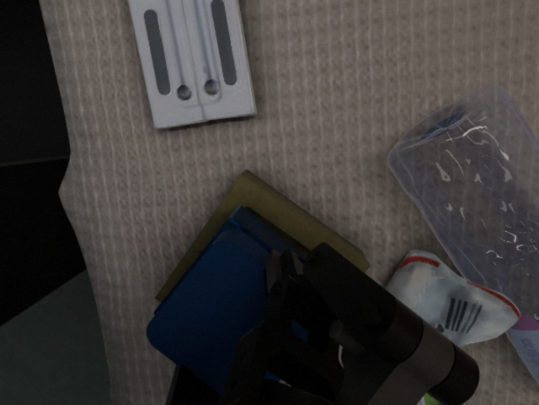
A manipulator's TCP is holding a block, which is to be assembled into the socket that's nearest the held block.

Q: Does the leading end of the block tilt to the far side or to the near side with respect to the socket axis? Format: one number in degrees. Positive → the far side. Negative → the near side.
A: 1
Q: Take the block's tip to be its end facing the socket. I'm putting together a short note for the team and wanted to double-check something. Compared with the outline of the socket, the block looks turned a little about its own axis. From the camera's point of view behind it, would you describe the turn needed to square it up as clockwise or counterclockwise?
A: Counterclockwise
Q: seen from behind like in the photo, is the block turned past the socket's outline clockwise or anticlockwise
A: clockwise
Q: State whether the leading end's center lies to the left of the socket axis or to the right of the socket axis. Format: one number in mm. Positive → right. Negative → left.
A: -6
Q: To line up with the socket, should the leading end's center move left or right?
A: Right
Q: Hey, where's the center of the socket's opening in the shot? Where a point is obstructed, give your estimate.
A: [260, 281]
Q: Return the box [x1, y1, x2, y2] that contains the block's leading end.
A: [173, 204, 329, 355]
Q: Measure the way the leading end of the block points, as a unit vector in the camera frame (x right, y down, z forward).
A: [0.07, -0.15, 0.99]
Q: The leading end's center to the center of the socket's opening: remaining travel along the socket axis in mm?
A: 4 mm
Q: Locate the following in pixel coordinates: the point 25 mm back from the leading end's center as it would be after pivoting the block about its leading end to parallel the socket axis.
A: [244, 299]
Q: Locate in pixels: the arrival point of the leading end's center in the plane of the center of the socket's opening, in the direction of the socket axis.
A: [250, 279]
